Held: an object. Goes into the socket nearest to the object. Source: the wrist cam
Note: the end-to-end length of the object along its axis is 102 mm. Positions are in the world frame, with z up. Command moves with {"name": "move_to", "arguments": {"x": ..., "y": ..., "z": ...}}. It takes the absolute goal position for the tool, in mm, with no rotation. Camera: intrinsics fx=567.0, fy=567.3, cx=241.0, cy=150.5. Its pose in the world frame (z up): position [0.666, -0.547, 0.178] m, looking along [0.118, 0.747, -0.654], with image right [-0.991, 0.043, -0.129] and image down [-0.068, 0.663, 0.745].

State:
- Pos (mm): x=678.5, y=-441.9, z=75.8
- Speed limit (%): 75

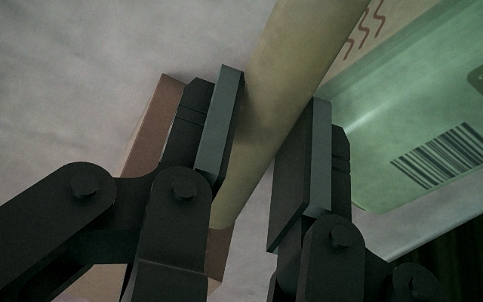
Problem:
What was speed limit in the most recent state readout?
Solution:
75%
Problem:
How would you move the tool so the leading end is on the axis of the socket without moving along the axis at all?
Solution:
{"name": "move_to", "arguments": {"x": 678.9, "y": -442.1, "z": 75.6}}
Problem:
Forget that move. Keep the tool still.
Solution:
{"name": "move_to", "arguments": {"x": 678.5, "y": -441.9, "z": 75.8}}
